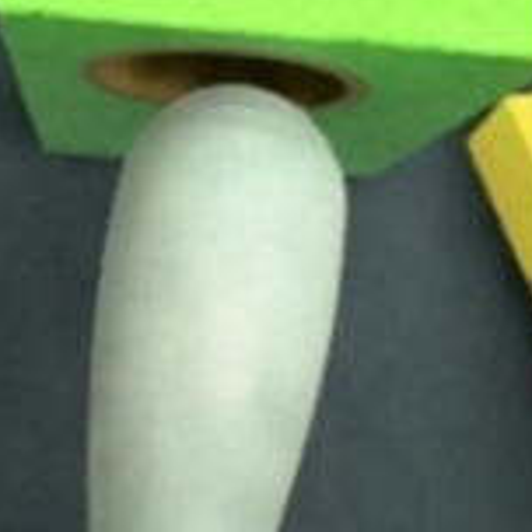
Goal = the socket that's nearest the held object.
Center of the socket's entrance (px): (225, 84)
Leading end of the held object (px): (248, 91)
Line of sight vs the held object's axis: 69 degrees
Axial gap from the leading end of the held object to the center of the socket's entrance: 1 mm
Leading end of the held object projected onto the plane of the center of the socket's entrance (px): (248, 86)

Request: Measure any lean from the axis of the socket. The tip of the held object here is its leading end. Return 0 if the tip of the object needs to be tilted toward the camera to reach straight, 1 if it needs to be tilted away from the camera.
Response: 0

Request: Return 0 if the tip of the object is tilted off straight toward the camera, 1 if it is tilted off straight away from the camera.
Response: 1

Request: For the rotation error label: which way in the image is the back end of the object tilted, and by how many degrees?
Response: Left, 6°

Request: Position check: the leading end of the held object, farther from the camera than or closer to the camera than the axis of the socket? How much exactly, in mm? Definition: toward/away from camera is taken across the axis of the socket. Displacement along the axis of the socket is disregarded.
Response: Unclear from this view: probably between 5 mm closer and 5 mm farther. I'd look again from closer, or from another side.
